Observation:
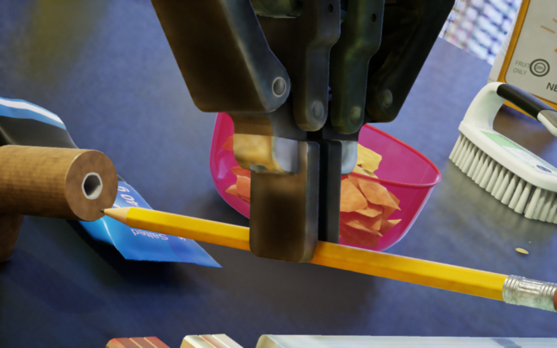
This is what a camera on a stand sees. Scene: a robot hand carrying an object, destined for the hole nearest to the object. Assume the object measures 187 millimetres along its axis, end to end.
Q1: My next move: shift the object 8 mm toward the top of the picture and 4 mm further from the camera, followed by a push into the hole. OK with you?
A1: Not yet. Swing the object's tail end 3.6 deg toward the top of the picture, pivoting on its leading end. Then make that move, and guide it straight in.
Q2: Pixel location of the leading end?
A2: [99, 210]
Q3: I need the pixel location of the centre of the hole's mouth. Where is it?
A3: [92, 185]
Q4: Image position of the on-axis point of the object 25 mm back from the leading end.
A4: [150, 220]
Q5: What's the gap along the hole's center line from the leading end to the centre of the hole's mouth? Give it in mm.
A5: 9 mm
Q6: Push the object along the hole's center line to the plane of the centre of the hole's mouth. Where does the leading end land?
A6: [82, 208]
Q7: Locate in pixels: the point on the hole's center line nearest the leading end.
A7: [109, 187]
